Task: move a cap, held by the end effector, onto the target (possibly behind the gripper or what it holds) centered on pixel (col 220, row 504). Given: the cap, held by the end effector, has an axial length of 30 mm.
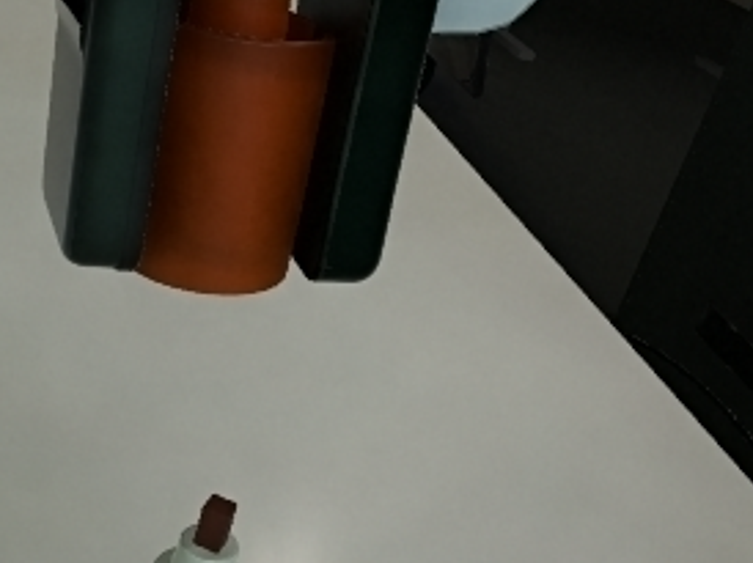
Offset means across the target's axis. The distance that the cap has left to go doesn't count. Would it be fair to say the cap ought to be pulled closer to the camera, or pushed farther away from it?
pushed

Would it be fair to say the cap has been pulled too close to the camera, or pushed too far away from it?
pulled

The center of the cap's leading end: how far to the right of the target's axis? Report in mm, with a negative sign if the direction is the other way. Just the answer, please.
-9

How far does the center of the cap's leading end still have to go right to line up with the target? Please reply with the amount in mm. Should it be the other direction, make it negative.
9

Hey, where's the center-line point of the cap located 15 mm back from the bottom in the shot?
(223, 124)

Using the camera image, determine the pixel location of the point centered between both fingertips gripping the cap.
(206, 243)

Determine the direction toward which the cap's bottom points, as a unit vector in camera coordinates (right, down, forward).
[-0.17, 0.89, 0.43]

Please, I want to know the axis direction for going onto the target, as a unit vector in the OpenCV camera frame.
[-0.25, 0.85, 0.47]

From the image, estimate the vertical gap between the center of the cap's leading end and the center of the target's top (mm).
34 mm

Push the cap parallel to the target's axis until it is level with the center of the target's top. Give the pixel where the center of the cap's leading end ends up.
(142, 510)
